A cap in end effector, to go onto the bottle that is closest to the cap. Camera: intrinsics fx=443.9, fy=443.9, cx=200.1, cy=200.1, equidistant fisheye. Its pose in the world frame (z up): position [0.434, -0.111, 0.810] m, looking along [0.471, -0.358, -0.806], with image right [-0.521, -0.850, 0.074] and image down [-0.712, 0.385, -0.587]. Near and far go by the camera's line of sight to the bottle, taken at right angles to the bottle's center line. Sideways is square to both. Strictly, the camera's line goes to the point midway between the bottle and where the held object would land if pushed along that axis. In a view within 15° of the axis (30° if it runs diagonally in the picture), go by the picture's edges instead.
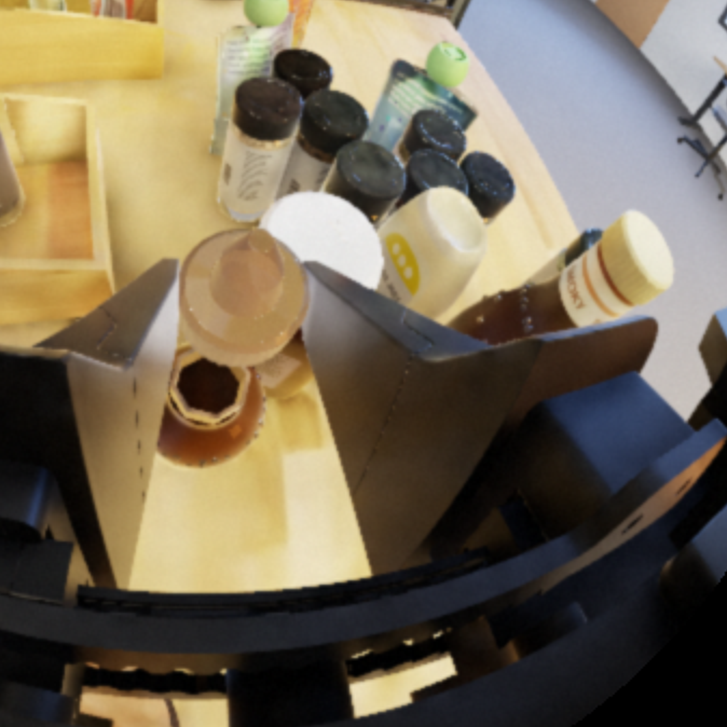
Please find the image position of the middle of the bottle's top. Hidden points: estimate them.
[211, 379]
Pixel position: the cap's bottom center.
[237, 309]
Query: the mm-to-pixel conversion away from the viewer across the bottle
3.1
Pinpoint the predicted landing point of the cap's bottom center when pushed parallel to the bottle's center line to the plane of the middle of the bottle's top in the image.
[222, 345]
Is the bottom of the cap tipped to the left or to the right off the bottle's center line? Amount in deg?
right, 0.5°
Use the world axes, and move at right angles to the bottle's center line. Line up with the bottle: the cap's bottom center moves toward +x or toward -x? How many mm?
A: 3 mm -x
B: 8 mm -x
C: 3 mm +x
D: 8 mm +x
B
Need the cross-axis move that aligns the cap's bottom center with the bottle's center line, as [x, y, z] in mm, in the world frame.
[-7.6, 9.1, 0.0]
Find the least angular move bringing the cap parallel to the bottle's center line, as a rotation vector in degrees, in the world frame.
[4, 2, 0]
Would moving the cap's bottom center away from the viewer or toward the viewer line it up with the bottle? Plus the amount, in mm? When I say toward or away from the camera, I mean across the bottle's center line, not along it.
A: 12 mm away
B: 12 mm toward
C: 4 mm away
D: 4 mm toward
B
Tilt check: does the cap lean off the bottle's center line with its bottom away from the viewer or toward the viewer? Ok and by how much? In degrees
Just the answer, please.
away, 4.7°
